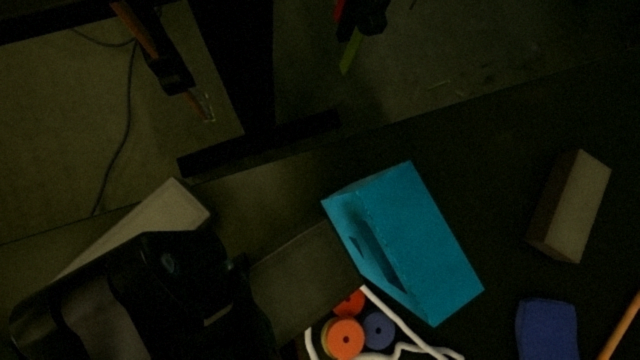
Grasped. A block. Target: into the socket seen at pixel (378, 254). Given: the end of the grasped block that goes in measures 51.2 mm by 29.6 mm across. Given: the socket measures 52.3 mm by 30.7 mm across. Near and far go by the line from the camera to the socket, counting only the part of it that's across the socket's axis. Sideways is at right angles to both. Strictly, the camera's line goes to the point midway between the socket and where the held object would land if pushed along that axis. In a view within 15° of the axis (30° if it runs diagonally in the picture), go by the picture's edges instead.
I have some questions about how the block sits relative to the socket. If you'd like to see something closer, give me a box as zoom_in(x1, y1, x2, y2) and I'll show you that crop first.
zoom_in(180, 90, 440, 350)
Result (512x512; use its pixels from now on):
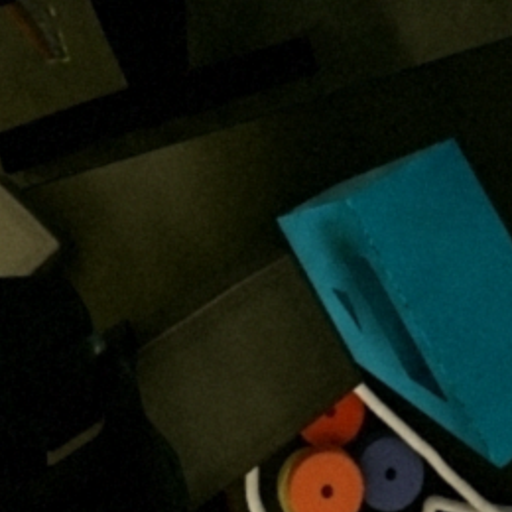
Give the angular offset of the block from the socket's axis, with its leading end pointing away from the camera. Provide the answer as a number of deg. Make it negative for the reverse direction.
4
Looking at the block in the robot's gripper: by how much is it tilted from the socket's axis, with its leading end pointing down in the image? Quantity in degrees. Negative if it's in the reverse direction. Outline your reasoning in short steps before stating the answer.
Leading end at (314, 306)
50 mm back along its center line: (184, 395)
If it were straight, that would be at (182, 387)
The difference has a component of 8.5 px down in the image
At about 3.28 px/mm, that's 8.5 / 3.28 = 2.6 mm
Its tail end leans asin(2.6 / 50) = 3° that way, so its leading end points up in the image
Answer: -3
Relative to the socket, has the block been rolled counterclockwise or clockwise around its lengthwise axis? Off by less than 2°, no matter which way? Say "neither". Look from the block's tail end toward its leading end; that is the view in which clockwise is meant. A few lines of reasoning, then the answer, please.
Across its leading end, its midline runs from (279, 243) to (347, 366)
Matched to the socket, that would run from (276, 243) to (352, 369)
So it's rolled about 9° clockwise
Answer: Clockwise
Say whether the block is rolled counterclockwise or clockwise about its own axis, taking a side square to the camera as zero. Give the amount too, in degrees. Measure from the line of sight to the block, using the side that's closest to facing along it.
Clockwise, 22°
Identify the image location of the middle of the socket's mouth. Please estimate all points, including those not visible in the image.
(389, 323)
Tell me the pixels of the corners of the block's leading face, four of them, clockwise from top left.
(266, 239), (294, 248), (367, 381), (330, 353)
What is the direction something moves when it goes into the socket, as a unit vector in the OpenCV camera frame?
[0.86, -0.48, 0.19]
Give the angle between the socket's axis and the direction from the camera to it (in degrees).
76°
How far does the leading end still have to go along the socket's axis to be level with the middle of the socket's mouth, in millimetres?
19.7 mm
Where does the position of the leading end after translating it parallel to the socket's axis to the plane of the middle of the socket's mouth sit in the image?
(362, 276)
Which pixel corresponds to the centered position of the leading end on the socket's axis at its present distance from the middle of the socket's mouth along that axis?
(341, 354)
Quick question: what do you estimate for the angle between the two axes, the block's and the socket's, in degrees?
5°
